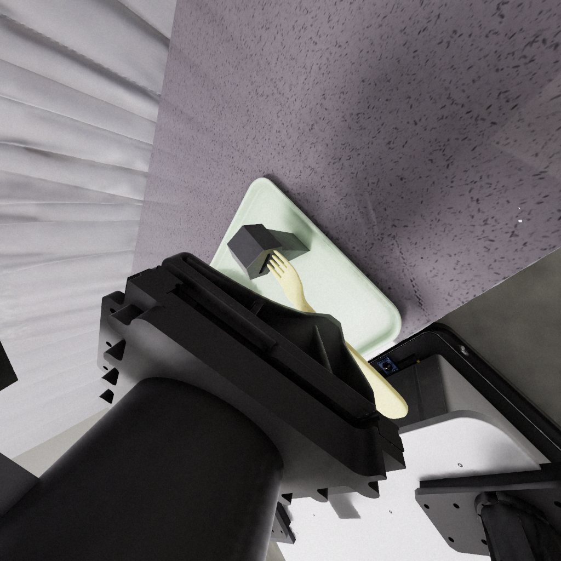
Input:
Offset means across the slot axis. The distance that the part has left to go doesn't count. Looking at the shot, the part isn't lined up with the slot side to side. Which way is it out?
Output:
Right

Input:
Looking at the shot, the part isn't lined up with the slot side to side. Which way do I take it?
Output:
Left
